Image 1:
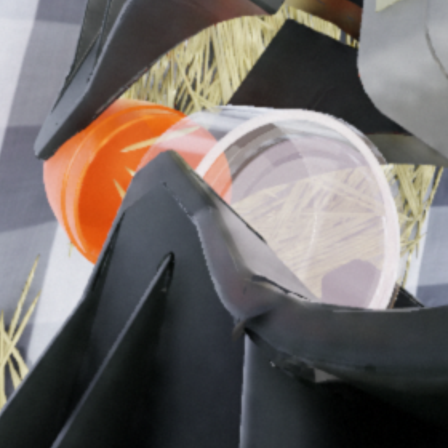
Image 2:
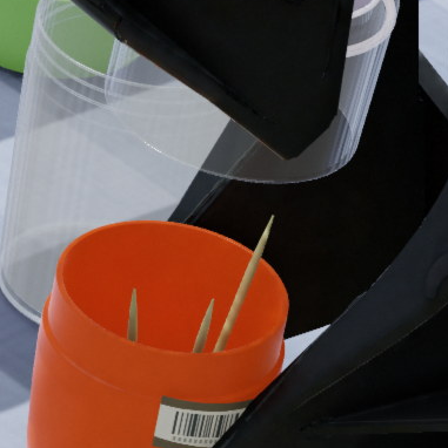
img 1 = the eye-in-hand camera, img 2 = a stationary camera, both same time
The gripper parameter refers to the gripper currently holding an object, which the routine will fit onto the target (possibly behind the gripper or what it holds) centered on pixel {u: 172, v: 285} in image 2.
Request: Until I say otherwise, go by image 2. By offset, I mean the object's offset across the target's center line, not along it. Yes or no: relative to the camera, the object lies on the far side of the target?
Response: Yes
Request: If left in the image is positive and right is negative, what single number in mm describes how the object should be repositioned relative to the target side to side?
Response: +4.3 mm
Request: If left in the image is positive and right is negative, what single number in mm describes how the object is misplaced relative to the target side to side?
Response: -4.3 mm
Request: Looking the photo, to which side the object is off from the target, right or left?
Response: Right
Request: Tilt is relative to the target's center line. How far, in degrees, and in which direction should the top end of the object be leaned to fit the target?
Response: 3° to the left
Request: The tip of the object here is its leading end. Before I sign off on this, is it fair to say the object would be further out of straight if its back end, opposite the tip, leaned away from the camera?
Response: Yes
